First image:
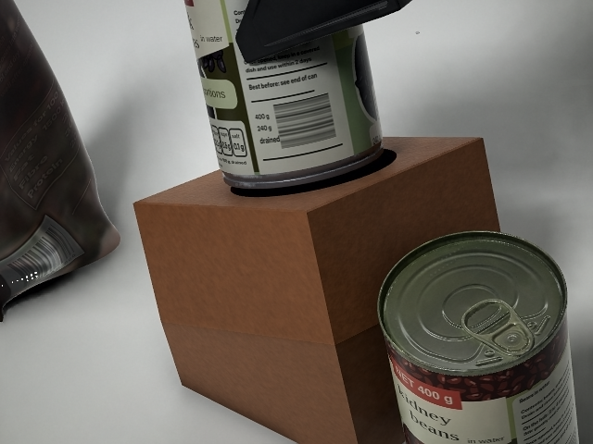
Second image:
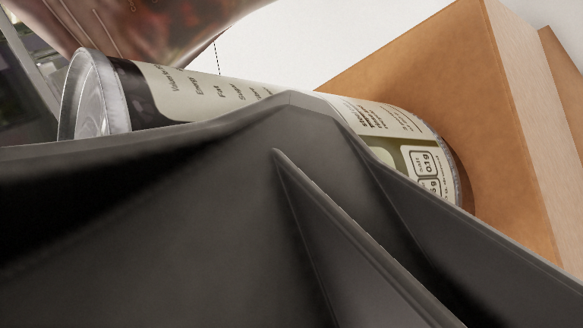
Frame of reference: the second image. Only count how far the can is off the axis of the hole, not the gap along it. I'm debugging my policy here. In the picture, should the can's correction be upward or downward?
Downward
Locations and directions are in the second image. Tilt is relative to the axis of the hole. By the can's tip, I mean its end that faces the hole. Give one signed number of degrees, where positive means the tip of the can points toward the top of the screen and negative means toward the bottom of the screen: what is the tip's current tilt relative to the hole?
2.1
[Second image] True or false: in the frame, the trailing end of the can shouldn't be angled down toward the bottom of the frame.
True
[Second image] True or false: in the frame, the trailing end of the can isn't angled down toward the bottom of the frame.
False
